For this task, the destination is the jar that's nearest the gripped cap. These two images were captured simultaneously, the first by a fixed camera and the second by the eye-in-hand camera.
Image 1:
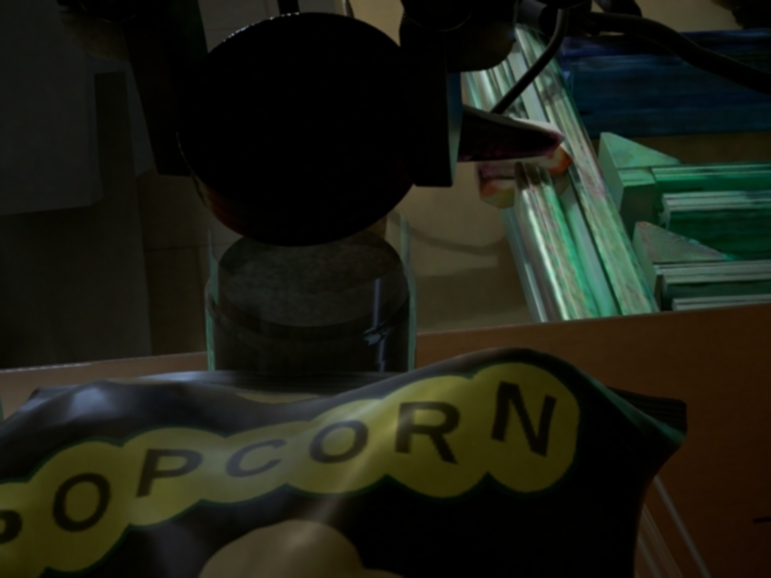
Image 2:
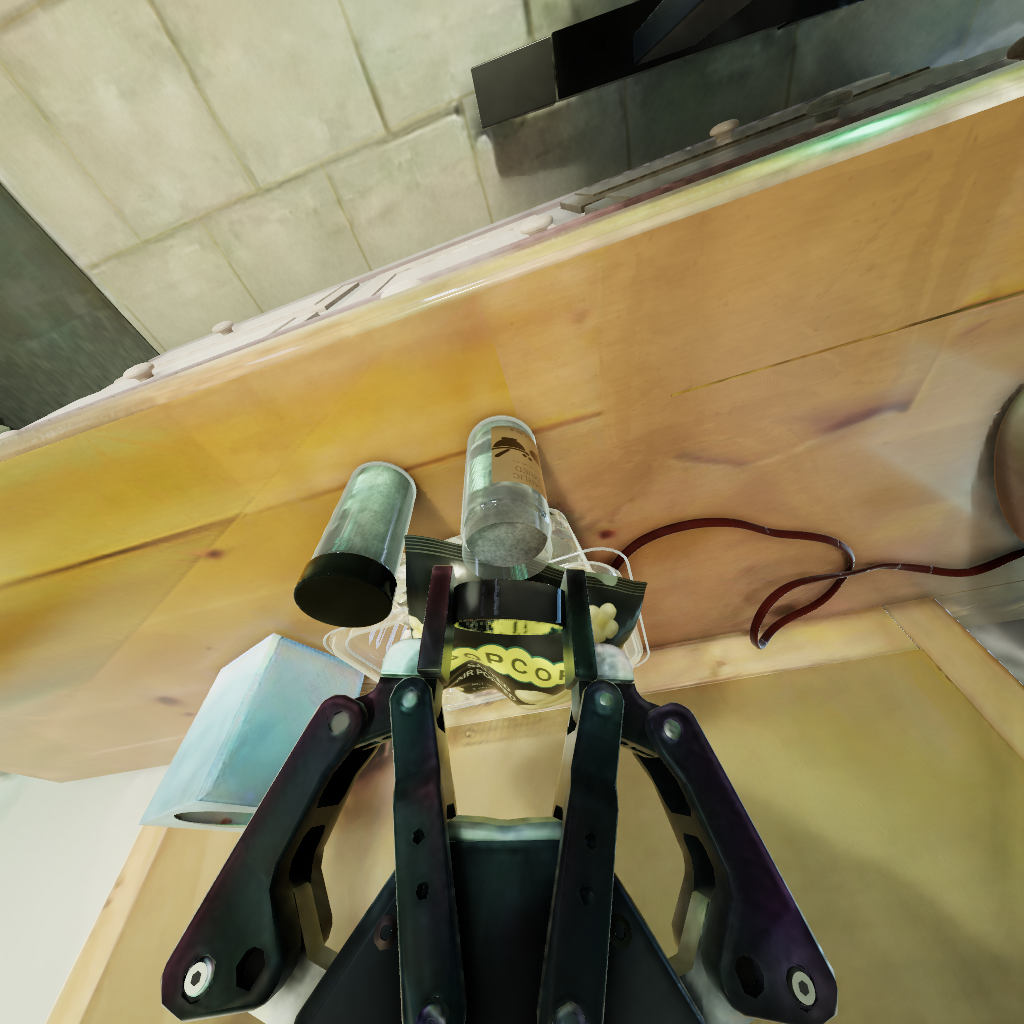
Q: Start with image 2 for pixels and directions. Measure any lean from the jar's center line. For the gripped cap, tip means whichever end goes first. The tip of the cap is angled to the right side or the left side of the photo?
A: It is angled to the right side.
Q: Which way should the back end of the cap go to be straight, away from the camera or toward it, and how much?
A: Toward the camera, 23 degrees.
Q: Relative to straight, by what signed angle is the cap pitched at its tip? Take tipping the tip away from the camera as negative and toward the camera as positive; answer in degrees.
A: +23°
